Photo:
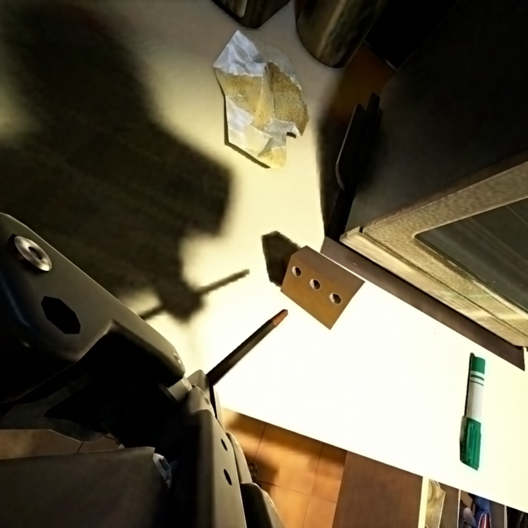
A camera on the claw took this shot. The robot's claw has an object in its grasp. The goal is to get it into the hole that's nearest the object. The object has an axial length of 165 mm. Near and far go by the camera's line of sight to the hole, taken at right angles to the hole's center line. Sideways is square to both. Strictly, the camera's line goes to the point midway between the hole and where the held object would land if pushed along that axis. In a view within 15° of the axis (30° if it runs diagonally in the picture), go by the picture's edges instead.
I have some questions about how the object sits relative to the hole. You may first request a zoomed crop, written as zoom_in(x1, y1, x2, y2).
zoom_in(250, 260, 350, 360)
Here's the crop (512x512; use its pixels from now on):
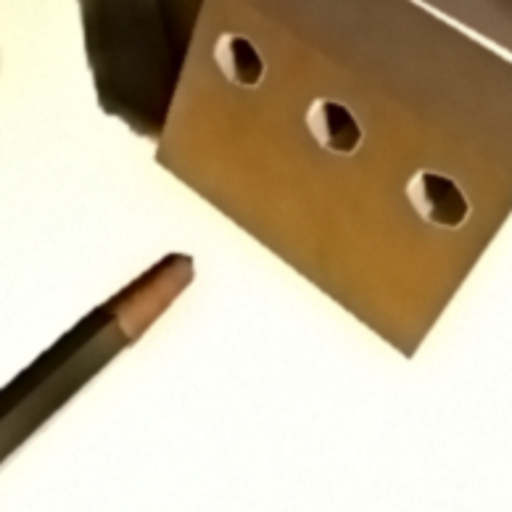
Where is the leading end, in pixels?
(193, 255)
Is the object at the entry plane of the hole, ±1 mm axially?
No
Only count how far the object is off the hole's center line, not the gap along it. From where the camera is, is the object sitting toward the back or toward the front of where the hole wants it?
back
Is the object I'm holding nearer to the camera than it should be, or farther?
It's farther than it should be.
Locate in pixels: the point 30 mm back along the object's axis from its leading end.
(49, 386)
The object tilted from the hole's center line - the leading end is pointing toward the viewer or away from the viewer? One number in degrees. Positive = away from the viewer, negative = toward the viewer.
-1
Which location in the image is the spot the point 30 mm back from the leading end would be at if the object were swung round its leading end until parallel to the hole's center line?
(50, 386)
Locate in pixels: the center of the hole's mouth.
(333, 126)
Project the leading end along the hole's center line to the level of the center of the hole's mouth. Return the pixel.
(321, 139)
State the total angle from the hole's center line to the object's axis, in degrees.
1 deg
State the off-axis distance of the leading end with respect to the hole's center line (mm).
4.1 mm
